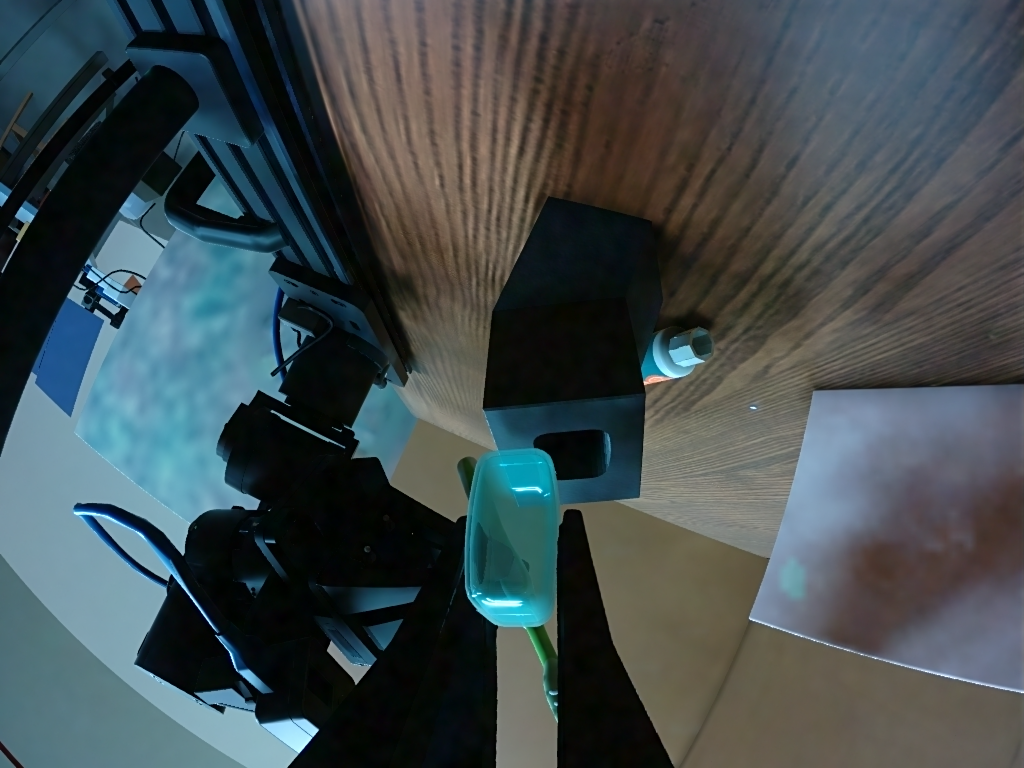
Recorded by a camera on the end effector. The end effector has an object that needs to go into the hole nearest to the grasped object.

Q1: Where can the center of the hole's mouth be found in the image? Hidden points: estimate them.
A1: (573, 457)
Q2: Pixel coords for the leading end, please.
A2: (520, 470)
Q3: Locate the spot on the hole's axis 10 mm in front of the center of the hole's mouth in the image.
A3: (575, 489)
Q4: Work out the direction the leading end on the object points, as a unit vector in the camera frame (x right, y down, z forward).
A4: [0.05, -0.72, 0.69]
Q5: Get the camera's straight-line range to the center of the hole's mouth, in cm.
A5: 13.0 cm
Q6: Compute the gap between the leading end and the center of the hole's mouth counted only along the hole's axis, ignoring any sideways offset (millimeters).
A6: 11.0 mm
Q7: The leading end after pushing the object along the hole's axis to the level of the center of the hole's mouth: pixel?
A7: (521, 432)
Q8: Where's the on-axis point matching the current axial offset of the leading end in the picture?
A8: (575, 492)
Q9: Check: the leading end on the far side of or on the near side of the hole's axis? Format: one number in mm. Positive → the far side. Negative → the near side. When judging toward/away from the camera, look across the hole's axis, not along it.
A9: -11.4
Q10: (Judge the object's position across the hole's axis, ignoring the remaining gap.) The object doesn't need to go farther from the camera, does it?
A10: Yes, it does.
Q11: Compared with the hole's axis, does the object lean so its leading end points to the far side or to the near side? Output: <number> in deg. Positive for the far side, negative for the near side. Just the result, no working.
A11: +1
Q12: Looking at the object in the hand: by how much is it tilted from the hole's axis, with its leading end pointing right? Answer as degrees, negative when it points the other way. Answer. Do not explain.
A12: +1
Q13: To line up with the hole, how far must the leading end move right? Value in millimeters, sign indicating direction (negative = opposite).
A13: +13.4
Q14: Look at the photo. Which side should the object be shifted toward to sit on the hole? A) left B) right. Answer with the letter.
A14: B
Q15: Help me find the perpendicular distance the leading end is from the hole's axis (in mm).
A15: 17.6 mm
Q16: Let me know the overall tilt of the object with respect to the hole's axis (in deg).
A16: 1°
